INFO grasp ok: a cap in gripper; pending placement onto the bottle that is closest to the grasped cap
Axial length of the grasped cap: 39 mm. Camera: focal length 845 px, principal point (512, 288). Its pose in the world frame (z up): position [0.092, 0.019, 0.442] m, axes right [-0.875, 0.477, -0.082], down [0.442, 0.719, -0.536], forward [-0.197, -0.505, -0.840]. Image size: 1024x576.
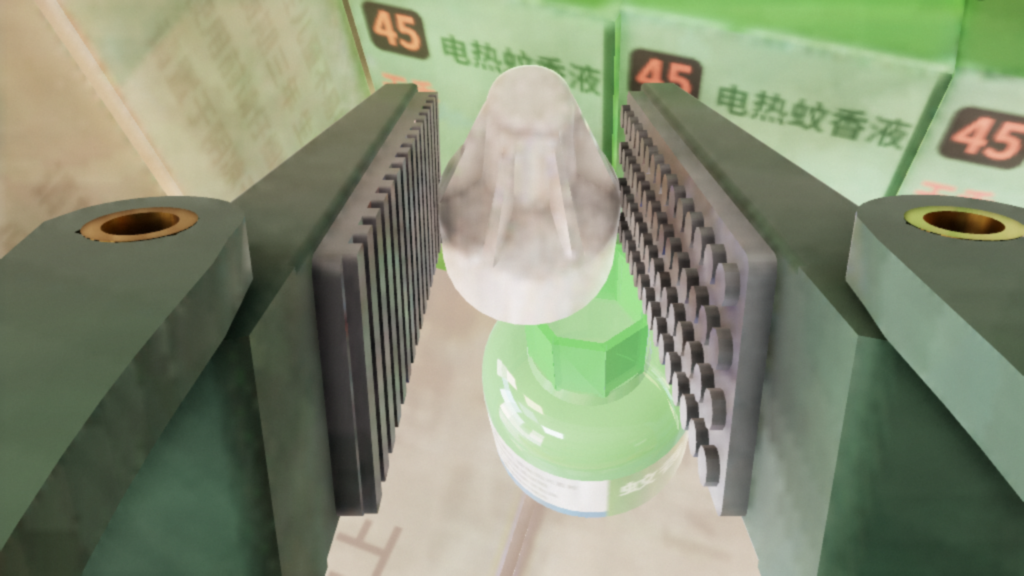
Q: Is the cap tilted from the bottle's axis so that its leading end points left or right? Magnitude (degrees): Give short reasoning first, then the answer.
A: Leading end at (528, 246)
30 mm back along its center line: (529, 139)
If it were straight, that would be at (513, 111)
The difference has a component of 15.0 px right
At about 7.86 px/mm, that's 15.0 / 7.86 = 1.9 mm
Its tail end leans asin(1.9 / 30) = 4° that way, so its leading end points left
Answer: left, 4°
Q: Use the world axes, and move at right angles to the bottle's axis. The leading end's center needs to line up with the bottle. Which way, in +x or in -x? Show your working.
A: Move right ≈ 9.1 mm, along [-0.89, 0.46, 0.00]
Move away from the camera ≈ -6.2 mm, along [-0.46, -0.89, 0.00]
x: 9.1 × -0.89 + -6.2 × -0.46 = -5.2 mm
Answer: -x
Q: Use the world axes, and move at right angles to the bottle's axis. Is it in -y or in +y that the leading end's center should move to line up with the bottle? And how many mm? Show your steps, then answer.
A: Move right ≈ 9.1 mm, along [-0.89, 0.46, 0.00]
Move away from the camera ≈ -6.2 mm, along [-0.46, -0.89, 0.00]
y: 9.1 × 0.46 + -6.2 × -0.89 = 9.7 mm
Answer: +y, 9.7 mm
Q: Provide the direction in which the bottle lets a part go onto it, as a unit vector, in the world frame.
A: [0.00, 0.00, -1.00]
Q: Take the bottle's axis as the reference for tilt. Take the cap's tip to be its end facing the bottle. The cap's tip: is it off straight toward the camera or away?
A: Away, by 9°.
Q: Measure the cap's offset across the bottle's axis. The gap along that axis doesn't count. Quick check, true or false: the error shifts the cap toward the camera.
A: False
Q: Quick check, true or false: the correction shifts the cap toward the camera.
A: True
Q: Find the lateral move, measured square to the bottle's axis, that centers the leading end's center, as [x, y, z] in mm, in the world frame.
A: [-5.2, 9.7, 0.0]
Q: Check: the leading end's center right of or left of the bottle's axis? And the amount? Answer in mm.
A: left, 9.1 mm
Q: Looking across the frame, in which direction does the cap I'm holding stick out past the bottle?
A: To the left.
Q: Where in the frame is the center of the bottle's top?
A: (589, 293)
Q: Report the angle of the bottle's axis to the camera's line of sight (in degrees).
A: 32°
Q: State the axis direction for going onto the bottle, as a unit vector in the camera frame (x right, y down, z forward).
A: [0.08, 0.54, 0.84]
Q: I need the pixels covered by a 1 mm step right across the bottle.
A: 6.3
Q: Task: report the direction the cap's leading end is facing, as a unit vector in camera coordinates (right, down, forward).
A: [0.01, 0.40, 0.92]
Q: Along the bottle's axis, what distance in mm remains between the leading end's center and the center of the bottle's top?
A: 5.3 mm
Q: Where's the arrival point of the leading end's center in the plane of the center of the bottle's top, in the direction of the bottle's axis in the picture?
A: (530, 264)
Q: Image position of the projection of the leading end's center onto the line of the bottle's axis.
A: (588, 275)
